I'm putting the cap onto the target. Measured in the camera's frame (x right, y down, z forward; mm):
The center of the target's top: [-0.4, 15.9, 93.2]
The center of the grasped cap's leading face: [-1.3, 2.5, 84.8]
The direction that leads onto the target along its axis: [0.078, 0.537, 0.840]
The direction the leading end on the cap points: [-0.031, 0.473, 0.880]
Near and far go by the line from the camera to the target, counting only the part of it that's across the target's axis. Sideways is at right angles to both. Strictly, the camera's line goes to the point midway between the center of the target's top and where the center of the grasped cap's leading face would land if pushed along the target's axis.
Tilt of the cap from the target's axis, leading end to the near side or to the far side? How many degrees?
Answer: 5° to the far side
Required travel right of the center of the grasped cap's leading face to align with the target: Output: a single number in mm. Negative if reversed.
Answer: -1.3
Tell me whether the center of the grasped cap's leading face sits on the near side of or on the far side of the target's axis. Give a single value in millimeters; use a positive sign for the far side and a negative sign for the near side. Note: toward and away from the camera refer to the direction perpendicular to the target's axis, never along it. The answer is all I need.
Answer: 6.7
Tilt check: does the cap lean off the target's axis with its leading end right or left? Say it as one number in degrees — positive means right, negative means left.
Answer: -5
